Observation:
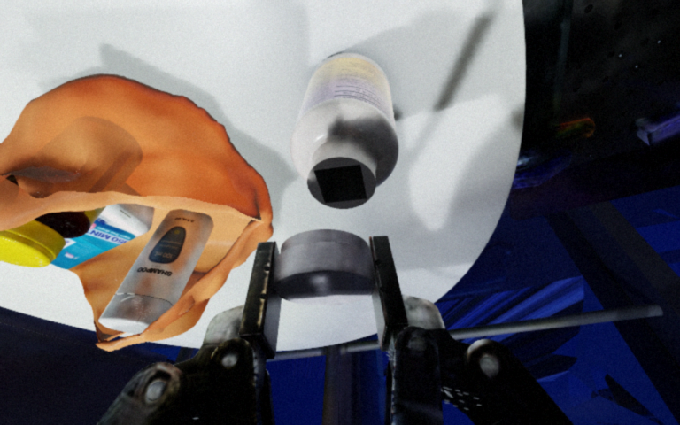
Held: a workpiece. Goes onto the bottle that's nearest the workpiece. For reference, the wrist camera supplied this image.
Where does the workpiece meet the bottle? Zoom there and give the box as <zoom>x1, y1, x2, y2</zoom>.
<zoom>230, 90, 460, 320</zoom>
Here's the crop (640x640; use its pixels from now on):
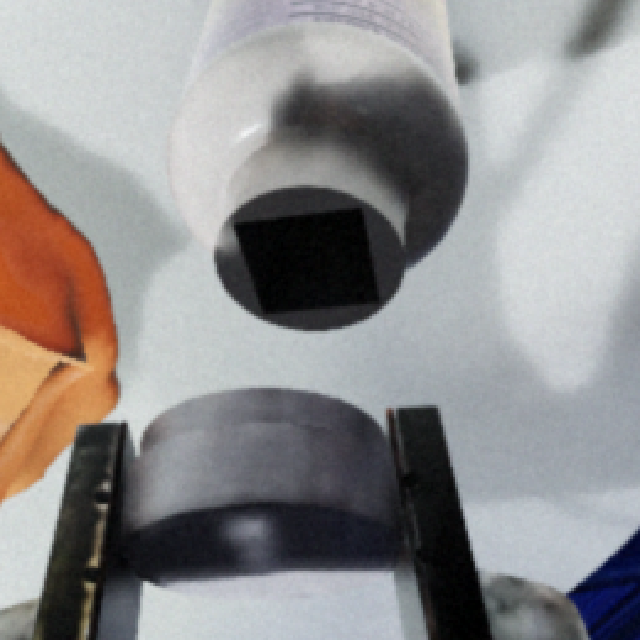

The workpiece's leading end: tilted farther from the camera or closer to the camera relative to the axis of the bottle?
closer

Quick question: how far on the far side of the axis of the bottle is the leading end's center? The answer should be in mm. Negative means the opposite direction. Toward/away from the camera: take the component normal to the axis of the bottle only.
+9.9

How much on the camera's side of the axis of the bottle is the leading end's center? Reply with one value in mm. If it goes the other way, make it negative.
-9.9

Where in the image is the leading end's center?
(264, 450)

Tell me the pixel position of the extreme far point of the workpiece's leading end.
(259, 499)

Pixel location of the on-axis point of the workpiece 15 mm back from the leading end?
(264, 549)

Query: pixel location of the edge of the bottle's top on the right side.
(404, 275)

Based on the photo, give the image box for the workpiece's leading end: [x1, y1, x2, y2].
[140, 388, 386, 499]

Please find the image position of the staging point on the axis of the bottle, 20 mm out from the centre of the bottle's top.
(301, 355)

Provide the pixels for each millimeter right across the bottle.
6.0

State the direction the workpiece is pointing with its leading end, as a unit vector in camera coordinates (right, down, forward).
[-0.03, -0.82, 0.57]

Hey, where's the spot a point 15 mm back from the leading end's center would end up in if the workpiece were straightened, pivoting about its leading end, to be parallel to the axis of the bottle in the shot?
(254, 543)

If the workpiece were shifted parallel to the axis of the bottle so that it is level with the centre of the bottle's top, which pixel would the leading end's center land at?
(280, 305)

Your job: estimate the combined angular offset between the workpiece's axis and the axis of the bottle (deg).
10°
